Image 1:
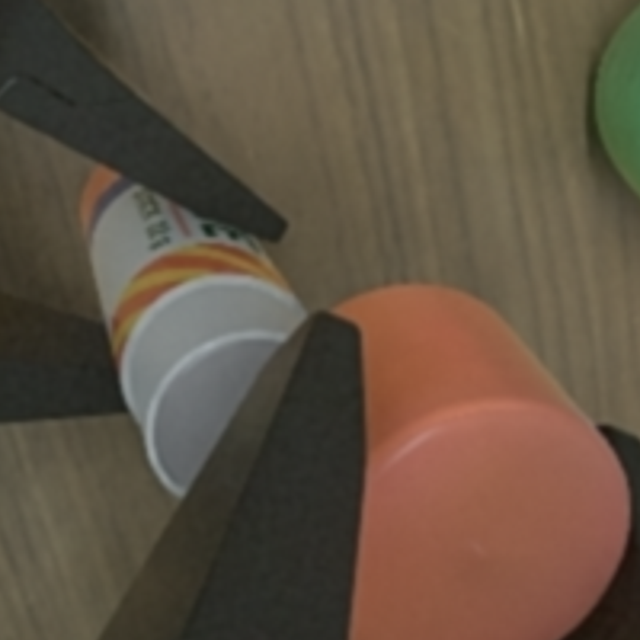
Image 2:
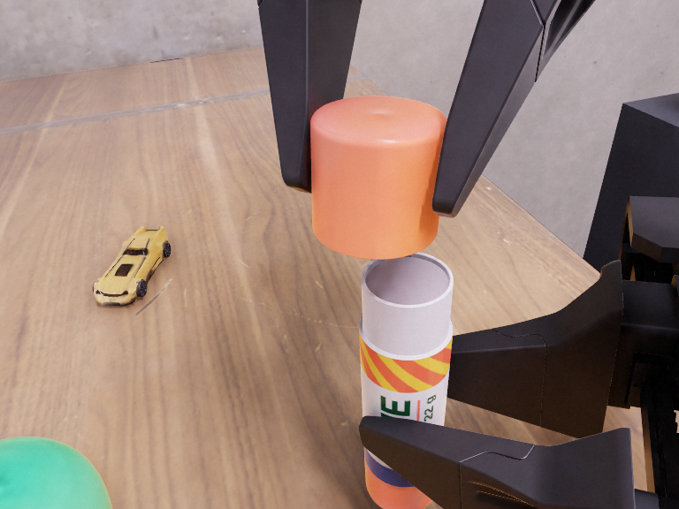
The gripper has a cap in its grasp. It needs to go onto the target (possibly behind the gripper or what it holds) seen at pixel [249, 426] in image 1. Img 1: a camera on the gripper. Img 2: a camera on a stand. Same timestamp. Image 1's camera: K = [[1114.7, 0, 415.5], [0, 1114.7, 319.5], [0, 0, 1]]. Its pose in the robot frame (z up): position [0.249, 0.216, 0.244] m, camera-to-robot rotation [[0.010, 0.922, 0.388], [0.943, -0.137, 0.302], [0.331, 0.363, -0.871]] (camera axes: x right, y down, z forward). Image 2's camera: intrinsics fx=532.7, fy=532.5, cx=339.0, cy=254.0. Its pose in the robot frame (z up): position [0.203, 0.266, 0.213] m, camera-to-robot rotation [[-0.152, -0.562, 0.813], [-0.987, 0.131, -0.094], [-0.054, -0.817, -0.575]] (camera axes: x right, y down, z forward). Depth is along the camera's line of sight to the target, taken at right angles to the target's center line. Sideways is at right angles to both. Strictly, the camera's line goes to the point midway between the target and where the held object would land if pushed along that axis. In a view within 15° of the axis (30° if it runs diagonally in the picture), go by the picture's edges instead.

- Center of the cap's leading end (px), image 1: (401, 411)
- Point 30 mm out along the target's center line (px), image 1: (311, 563)
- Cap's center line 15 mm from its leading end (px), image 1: (446, 490)
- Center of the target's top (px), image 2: (406, 276)
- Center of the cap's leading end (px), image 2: (374, 225)
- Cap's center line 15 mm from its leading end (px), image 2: (377, 162)
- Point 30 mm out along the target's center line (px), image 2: (409, 175)
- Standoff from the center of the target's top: 2.5 cm
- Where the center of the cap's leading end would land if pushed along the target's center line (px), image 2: (376, 312)
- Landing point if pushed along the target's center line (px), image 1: (333, 318)

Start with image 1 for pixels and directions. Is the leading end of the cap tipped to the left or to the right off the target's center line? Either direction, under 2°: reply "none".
Right

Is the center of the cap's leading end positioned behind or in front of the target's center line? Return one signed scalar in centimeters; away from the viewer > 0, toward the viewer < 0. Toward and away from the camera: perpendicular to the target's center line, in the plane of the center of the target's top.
-0.7

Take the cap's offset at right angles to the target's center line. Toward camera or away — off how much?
7 mm toward the camera.

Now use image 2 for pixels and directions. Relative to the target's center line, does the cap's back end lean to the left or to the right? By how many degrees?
3° right
